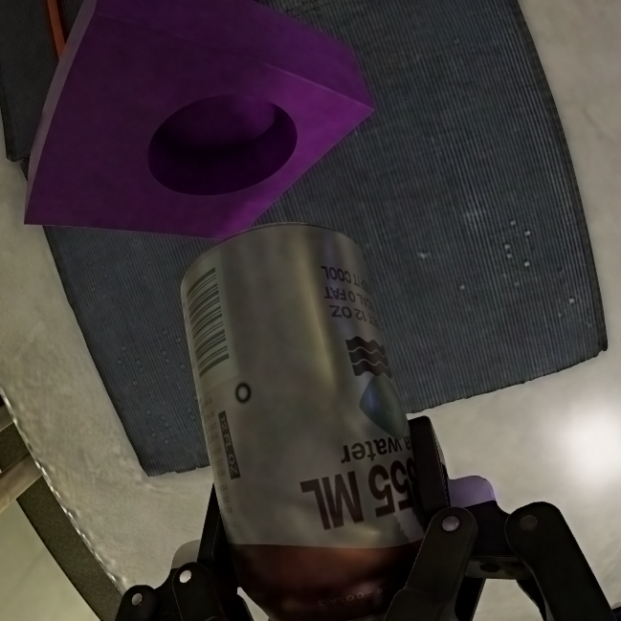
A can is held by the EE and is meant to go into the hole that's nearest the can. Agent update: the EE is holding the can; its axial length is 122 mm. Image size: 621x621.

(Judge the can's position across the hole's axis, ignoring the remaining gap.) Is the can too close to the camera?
Yes.

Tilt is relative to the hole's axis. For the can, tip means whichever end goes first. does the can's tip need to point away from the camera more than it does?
no
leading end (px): [268, 262]
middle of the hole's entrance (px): [221, 150]
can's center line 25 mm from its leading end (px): [281, 324]
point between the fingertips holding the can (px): [325, 451]
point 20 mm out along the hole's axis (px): [226, 183]
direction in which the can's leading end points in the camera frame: [-0.26, -0.93, 0.24]
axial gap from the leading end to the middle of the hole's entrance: 72.1 mm
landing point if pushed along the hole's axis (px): [239, 119]
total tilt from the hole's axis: 4°
